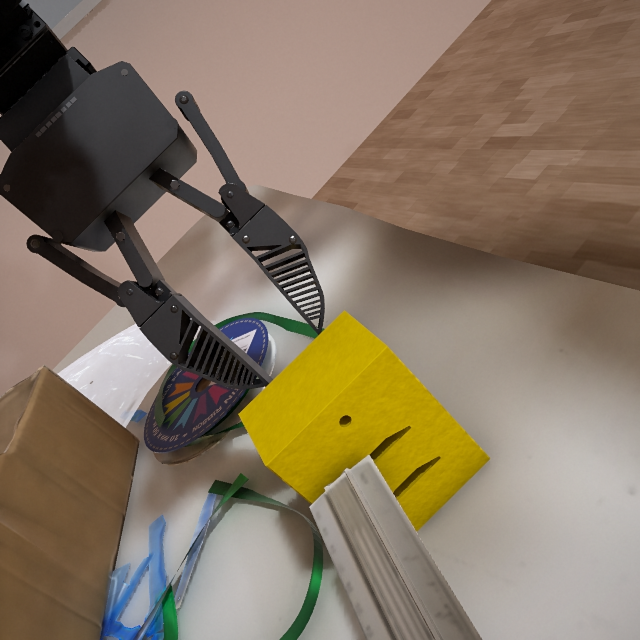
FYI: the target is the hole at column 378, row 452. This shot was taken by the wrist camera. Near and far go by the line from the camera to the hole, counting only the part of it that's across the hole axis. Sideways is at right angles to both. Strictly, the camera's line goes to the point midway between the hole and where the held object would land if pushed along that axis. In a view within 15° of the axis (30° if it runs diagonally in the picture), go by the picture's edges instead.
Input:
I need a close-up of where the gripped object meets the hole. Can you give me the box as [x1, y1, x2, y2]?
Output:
[150, 280, 510, 640]
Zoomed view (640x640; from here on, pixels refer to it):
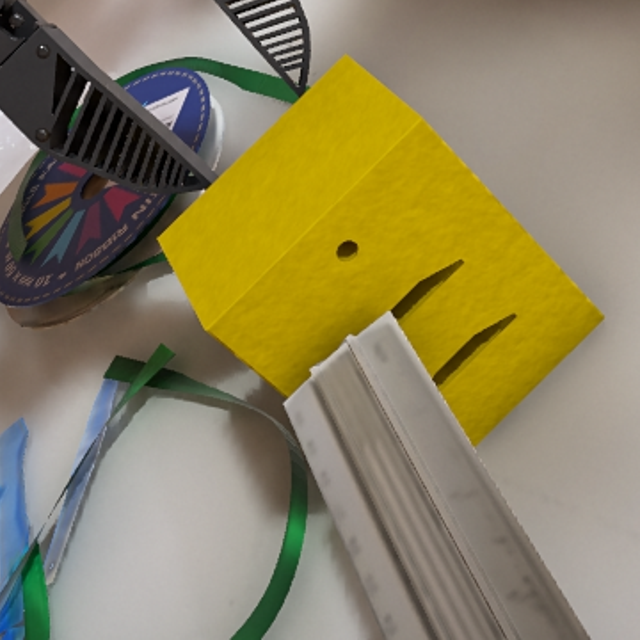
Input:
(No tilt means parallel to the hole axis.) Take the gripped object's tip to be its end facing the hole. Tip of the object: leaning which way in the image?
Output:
Right
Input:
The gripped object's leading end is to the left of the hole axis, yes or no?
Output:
yes
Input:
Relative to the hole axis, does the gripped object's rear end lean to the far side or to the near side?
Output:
far side
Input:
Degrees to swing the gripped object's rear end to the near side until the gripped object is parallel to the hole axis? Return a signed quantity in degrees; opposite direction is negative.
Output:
2
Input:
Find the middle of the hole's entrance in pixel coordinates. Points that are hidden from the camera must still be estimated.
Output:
(406, 307)
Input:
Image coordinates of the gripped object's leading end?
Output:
(334, 355)
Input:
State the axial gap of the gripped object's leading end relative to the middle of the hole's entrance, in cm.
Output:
0.55
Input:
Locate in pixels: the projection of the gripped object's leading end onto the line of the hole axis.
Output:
(416, 319)
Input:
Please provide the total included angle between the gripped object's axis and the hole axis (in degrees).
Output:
5
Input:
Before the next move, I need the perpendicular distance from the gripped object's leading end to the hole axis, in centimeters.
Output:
2.04
